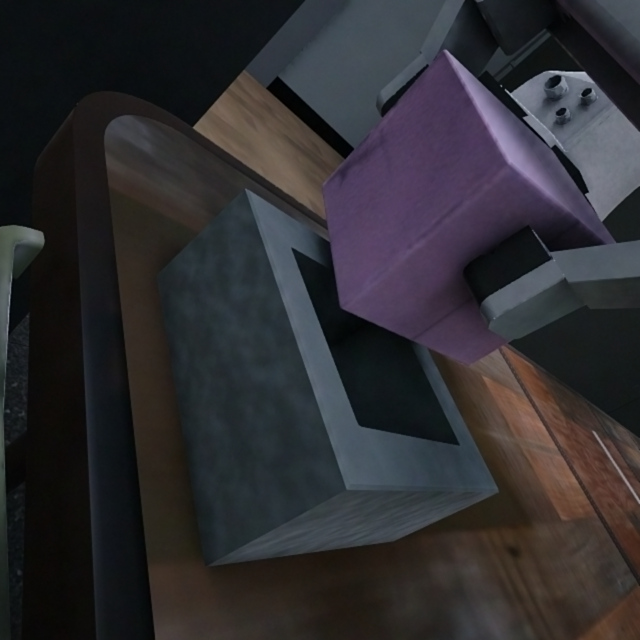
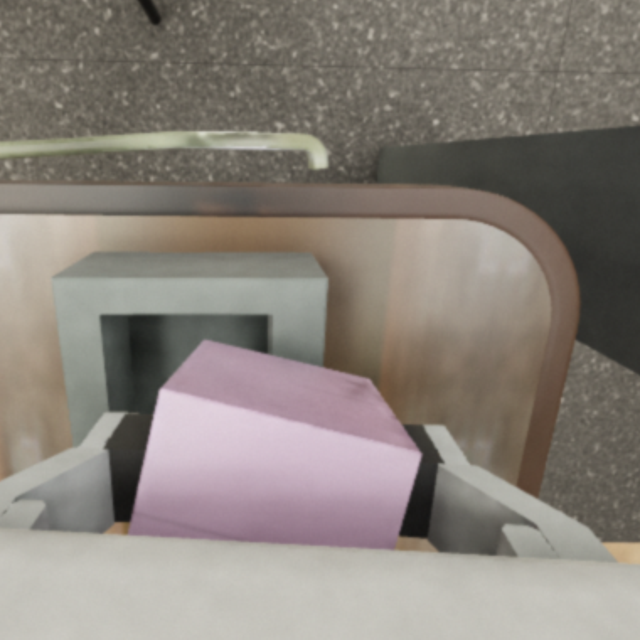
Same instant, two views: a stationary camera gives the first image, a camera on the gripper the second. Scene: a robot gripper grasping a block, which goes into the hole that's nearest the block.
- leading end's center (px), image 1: (393, 275)
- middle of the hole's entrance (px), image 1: (379, 350)
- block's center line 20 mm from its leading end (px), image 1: (444, 232)
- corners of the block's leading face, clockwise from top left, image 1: (320, 185), (430, 252), (468, 367), (338, 309)
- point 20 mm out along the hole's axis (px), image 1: (441, 308)
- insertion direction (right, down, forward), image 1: [-0.73, 0.55, 0.40]
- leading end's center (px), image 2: (266, 438)
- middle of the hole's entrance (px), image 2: (189, 392)
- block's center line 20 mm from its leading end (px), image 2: (264, 470)
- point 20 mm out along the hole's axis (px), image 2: (179, 429)
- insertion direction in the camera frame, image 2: [-0.01, -0.30, 0.95]
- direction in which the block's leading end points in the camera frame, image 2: [0.06, -0.10, 0.99]
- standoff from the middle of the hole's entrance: 9.8 mm
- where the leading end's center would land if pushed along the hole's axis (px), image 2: (265, 420)
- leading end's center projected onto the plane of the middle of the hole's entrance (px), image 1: (367, 294)
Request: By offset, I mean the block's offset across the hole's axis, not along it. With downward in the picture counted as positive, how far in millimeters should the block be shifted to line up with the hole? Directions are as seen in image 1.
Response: +14.9 mm
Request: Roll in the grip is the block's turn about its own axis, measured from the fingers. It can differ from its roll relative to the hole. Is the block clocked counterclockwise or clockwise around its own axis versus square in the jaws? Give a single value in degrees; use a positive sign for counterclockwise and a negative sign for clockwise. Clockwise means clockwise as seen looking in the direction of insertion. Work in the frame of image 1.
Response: -11.9
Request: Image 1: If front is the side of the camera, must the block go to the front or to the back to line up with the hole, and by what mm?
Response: To the front, 20.9 mm.
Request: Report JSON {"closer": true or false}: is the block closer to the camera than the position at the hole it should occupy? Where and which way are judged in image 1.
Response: {"closer": false}
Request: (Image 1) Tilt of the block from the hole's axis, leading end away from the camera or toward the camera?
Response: away
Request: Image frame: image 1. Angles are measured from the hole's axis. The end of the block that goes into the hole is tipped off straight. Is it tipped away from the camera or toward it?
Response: away
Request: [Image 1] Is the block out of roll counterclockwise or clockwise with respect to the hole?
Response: clockwise
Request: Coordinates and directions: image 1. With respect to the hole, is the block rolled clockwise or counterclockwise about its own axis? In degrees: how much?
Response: clockwise, 12.6°
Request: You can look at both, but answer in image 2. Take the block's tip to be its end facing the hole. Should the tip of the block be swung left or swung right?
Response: It should be swung left.
